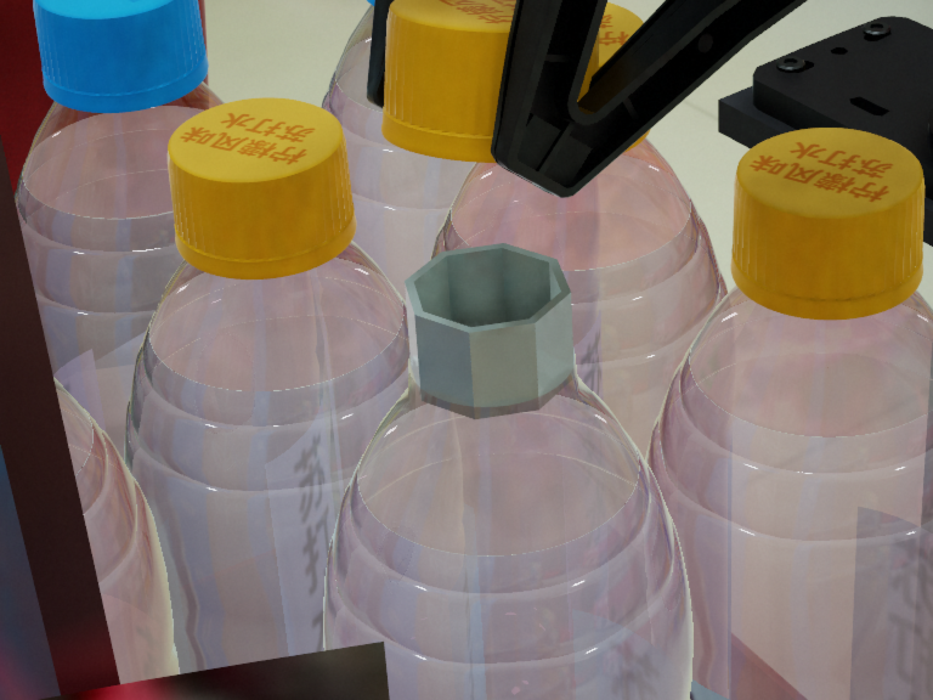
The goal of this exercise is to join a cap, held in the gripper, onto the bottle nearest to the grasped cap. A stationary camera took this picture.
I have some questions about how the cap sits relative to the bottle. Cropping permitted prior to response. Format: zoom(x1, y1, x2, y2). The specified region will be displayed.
zoom(200, 0, 730, 530)
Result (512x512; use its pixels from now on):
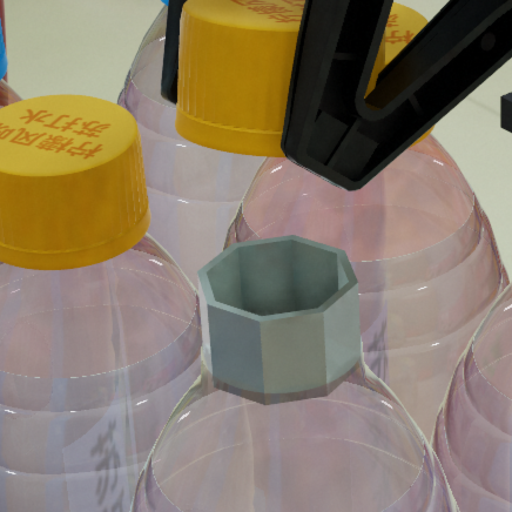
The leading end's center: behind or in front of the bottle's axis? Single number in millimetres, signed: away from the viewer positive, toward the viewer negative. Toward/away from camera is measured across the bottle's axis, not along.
-3.4
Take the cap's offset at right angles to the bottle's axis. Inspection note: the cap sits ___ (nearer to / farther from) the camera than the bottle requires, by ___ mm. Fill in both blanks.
Nearer to, 3.4 mm
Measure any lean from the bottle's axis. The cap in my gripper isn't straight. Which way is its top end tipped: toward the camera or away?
Away from the camera.
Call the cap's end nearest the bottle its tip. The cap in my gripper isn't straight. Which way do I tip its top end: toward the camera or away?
Toward the camera.
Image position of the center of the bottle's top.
(276, 276)
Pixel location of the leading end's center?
(279, 129)
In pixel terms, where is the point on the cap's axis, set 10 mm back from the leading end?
(281, 63)
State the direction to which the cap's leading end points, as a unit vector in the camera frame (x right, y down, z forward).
[-0.03, 0.94, 0.34]
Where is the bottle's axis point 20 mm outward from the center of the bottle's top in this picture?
(270, 165)
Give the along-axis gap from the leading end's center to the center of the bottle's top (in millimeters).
28.0
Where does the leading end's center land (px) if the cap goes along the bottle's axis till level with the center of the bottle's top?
(288, 287)
